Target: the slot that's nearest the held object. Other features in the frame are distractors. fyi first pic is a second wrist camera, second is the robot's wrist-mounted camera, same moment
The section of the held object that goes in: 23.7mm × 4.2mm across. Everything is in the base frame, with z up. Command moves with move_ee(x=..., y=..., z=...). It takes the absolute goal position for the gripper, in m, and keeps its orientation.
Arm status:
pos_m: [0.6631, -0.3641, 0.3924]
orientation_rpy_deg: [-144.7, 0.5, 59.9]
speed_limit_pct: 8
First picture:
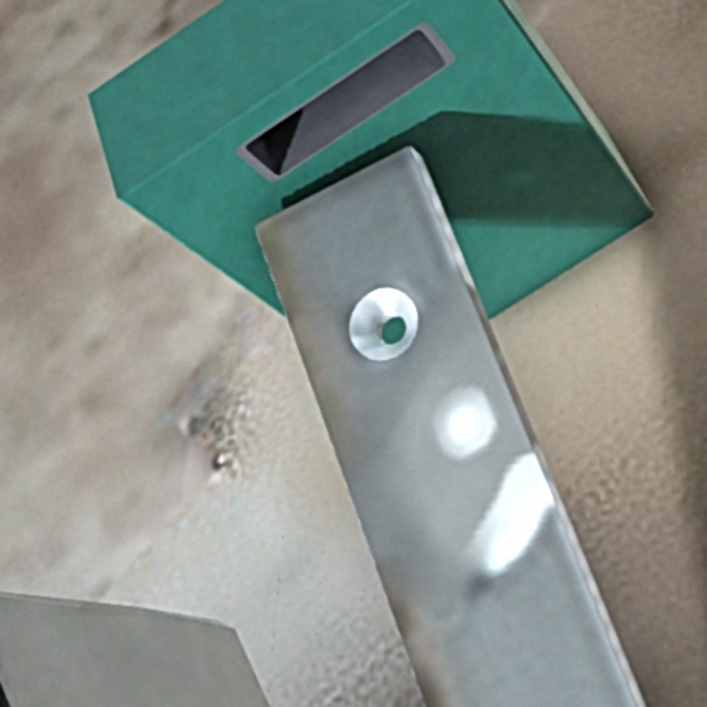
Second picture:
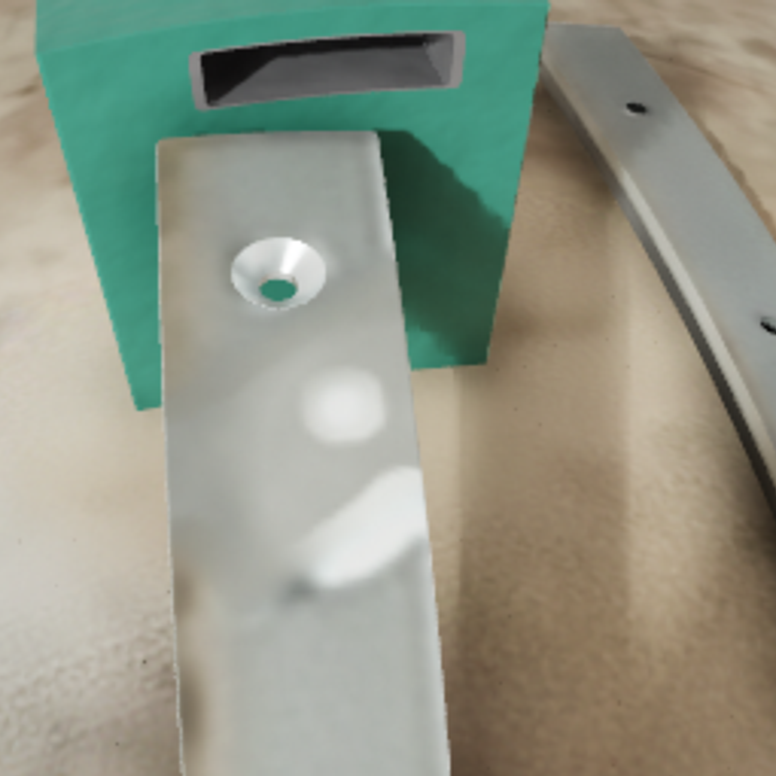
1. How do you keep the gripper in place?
move_ee(x=0.6631, y=-0.3641, z=0.3924)
